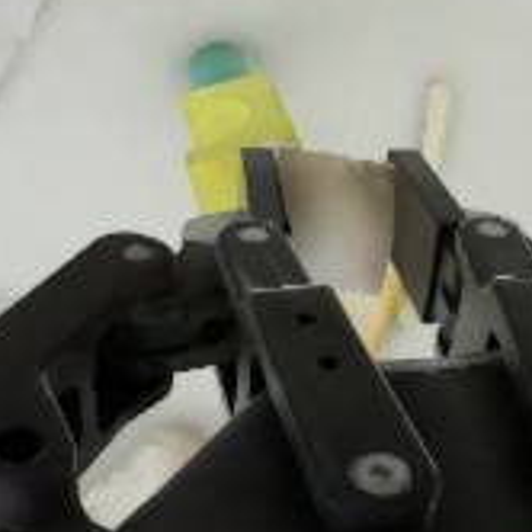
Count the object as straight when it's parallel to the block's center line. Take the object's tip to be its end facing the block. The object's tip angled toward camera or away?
away
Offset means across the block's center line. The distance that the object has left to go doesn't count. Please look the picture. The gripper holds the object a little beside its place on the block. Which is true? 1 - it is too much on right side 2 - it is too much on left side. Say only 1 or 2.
1
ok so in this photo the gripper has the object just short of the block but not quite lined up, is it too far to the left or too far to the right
too far to the right
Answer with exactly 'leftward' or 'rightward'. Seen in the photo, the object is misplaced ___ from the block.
rightward
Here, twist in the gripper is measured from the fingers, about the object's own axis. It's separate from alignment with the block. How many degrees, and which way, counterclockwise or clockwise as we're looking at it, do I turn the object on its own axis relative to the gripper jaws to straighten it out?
10 degrees counterclockwise
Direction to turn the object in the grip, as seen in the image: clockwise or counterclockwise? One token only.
counterclockwise
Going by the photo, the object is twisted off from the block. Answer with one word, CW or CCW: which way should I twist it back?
CCW
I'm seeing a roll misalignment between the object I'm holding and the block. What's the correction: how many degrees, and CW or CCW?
27° CCW
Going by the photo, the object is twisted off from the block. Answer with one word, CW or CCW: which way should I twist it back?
CCW
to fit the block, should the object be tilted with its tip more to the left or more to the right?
right
